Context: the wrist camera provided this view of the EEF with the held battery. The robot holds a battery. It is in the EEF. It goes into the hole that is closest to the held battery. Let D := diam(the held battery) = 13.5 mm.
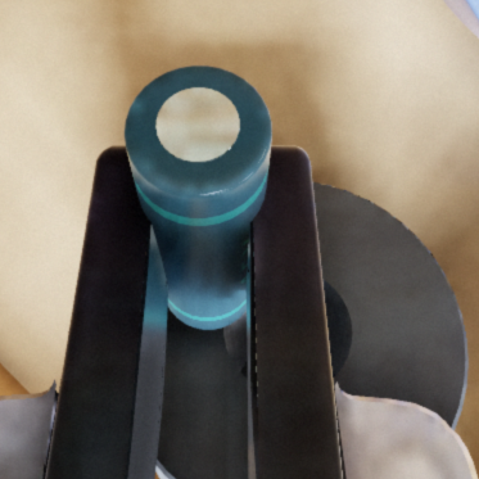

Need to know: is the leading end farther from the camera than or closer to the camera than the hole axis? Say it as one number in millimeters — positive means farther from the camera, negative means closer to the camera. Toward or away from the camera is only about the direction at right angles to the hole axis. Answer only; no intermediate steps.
7
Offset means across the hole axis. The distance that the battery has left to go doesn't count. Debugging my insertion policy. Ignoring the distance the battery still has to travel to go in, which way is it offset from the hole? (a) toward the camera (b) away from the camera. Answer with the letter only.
b
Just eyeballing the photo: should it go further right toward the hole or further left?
It should go further right.
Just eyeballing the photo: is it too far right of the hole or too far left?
It's too far left.
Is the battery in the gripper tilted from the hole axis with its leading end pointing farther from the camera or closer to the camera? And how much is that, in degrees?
8° farther
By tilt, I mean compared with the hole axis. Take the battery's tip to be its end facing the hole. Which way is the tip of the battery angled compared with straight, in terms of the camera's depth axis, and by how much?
Away from the camera, 8°
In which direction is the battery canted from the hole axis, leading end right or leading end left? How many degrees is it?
3° left
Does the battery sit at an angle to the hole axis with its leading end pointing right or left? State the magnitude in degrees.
3° left
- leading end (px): (208, 285)
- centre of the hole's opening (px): (287, 327)
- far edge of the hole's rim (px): (279, 268)
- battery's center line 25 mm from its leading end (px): (204, 224)
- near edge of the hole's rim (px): (296, 394)
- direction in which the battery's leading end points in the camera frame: [0.01, 0.54, 0.84]
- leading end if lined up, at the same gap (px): (287, 323)
